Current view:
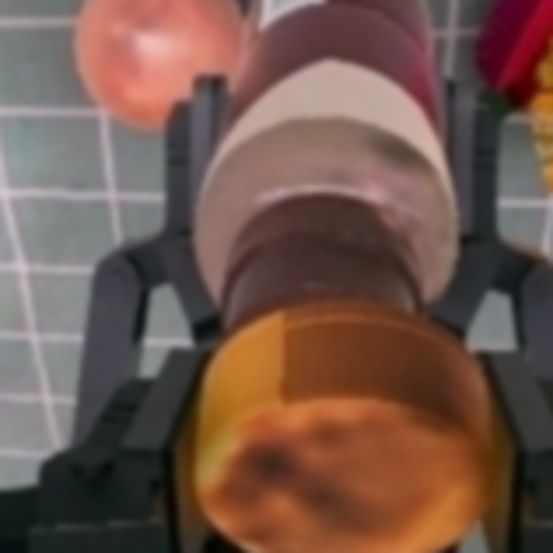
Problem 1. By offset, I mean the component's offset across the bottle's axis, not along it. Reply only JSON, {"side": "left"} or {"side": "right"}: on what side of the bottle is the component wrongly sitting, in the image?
{"side": "right"}
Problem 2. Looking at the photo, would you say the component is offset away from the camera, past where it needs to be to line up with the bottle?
No
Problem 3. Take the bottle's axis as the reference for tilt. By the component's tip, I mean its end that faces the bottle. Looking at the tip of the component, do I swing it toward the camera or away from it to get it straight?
Away
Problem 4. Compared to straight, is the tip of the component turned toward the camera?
Yes
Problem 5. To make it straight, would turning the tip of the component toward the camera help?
No
